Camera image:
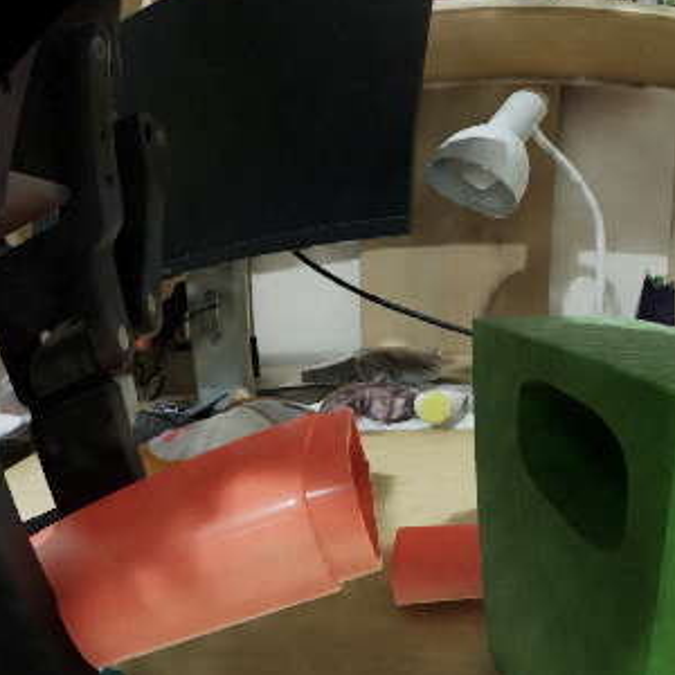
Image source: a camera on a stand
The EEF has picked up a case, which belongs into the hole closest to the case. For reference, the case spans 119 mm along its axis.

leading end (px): (363, 476)
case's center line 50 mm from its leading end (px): (106, 570)
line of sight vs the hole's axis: 69°
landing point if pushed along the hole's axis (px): (544, 450)
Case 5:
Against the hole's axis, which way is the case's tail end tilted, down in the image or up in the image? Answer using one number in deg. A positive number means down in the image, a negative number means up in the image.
8
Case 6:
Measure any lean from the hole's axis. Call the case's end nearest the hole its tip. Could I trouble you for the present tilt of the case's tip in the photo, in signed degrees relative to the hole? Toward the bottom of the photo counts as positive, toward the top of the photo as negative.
-8°
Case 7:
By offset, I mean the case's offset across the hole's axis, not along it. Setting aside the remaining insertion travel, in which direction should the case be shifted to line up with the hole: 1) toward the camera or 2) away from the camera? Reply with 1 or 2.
1
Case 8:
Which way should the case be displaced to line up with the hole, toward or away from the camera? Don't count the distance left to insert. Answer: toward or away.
toward
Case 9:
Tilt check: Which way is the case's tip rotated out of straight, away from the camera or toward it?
The tip is rotated 4° toward the camera.
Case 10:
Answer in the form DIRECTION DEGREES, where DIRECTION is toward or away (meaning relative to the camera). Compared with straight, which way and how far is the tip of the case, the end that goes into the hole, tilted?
toward 4
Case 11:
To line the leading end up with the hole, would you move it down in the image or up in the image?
down
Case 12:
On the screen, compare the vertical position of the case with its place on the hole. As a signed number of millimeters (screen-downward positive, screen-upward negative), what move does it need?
+0.8 mm
